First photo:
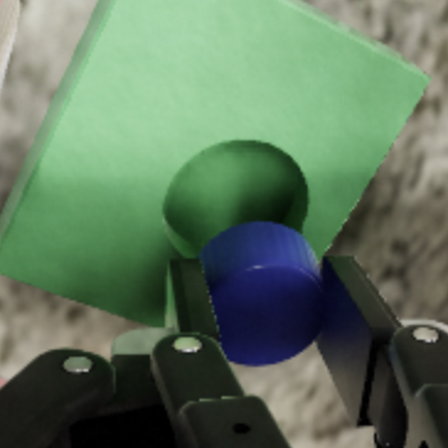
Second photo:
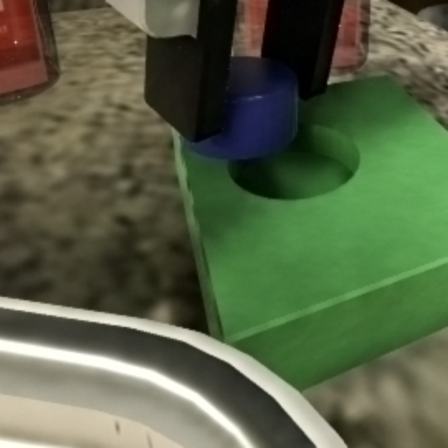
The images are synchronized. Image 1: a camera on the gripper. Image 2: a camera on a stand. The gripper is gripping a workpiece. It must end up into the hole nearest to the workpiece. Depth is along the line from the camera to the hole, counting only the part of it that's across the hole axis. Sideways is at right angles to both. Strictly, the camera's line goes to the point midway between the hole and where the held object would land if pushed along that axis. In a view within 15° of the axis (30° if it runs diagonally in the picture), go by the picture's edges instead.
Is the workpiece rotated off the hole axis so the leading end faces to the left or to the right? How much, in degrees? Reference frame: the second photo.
3° left

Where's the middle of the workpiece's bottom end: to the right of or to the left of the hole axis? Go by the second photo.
left

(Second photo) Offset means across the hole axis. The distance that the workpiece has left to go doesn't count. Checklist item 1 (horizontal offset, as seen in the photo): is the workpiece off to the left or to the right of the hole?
Left

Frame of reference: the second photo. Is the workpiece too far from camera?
Yes

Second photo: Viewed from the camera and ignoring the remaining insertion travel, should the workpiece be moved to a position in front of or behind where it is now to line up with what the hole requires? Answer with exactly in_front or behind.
in_front

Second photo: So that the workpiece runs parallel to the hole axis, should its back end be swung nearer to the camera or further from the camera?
nearer

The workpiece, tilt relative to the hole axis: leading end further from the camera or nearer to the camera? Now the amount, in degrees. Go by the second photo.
3° nearer
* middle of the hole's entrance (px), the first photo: [237, 208]
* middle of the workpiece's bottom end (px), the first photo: [254, 277]
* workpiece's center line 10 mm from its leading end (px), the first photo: [260, 301]
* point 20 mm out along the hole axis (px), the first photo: [255, 253]
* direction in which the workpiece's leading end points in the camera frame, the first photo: [0.01, -0.43, 0.90]
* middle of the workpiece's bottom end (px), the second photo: [239, 129]
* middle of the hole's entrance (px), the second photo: [295, 157]
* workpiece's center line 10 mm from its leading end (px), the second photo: [240, 96]
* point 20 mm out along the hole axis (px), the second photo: [295, 91]
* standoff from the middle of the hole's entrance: 3 mm
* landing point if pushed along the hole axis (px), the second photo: [240, 140]
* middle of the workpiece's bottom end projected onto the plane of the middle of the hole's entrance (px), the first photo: [251, 269]
